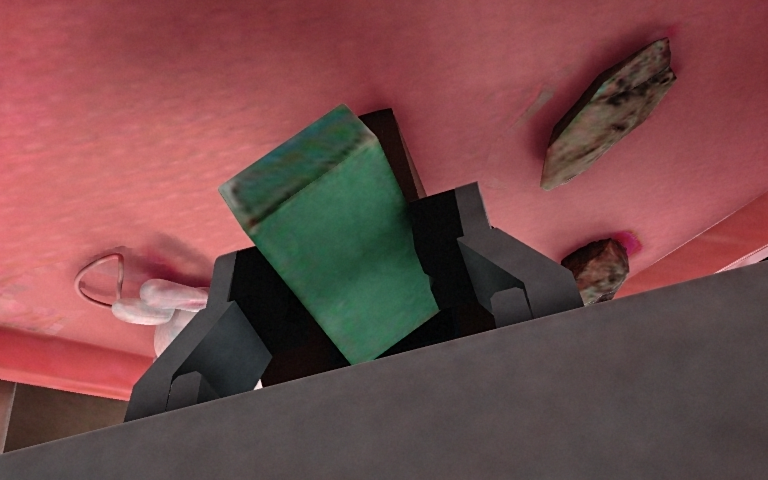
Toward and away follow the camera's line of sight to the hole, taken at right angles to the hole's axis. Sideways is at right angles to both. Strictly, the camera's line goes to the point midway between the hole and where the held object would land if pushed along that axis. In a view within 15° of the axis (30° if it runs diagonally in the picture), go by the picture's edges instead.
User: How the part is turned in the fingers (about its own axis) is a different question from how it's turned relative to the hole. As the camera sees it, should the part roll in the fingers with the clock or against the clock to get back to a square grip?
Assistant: with the clock

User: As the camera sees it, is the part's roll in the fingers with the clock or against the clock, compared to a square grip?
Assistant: against the clock

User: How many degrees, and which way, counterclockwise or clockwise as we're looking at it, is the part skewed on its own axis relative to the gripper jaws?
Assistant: 25 degrees counterclockwise

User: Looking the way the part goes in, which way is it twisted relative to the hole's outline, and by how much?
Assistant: Counterclockwise, 27°

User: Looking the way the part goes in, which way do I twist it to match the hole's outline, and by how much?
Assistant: Clockwise, 27°

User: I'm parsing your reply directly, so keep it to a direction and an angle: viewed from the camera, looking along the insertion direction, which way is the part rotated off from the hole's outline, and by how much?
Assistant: counterclockwise 27°
